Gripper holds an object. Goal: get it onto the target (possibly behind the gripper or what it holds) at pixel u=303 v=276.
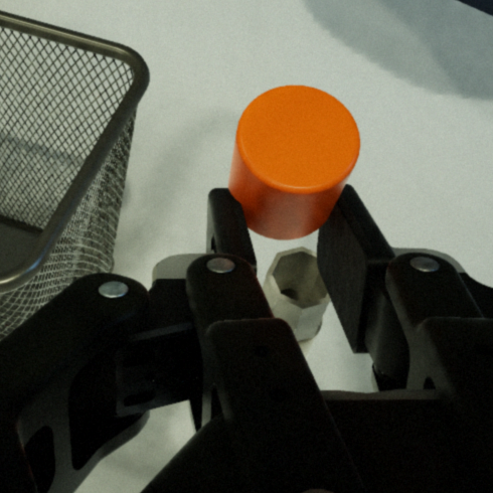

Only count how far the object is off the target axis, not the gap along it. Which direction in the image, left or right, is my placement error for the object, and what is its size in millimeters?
Left, 11.0 mm
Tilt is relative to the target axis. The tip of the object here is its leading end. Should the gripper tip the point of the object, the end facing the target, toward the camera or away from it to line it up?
Toward the camera
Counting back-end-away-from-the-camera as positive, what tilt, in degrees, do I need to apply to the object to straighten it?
12 degrees
